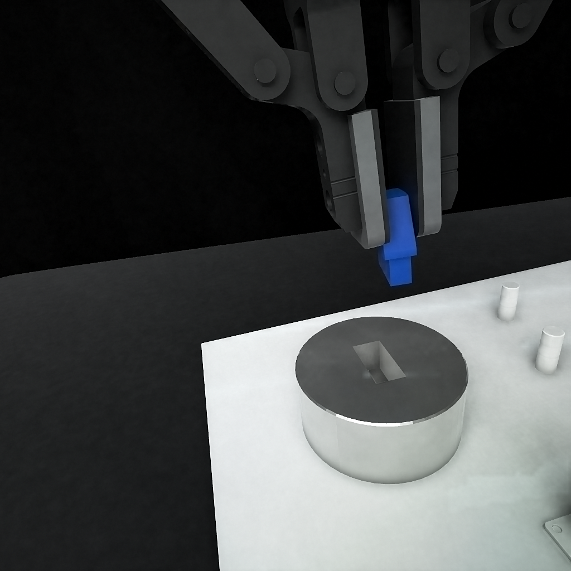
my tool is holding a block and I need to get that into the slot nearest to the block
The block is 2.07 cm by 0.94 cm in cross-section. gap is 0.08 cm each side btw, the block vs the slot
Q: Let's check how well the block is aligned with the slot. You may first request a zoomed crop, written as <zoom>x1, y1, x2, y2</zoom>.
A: <zoom>271, 150, 571, 450</zoom>
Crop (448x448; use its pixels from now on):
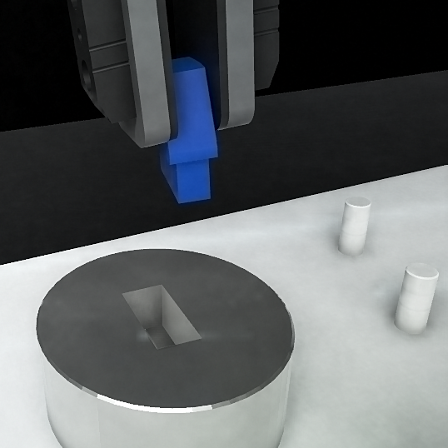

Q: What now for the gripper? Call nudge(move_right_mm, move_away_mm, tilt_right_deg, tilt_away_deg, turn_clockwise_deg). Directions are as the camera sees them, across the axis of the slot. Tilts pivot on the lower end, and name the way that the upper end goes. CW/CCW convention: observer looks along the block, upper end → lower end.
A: nudge(-5.5, -2.1, 4, 0, -12)

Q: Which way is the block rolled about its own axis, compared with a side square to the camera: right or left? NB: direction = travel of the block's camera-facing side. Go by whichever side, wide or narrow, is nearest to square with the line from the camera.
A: Right

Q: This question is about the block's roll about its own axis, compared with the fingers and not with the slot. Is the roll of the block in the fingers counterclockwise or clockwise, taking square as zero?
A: Clockwise
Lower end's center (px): (184, 182)
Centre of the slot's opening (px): (159, 314)
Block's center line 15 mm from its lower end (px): (179, 117)
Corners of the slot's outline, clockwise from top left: (121, 293), (161, 284), (202, 338), (156, 349)
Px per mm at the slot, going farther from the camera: 2.6
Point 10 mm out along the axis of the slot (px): (159, 280)
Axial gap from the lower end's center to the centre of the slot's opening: 34.8 mm
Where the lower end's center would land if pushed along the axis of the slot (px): (182, 310)
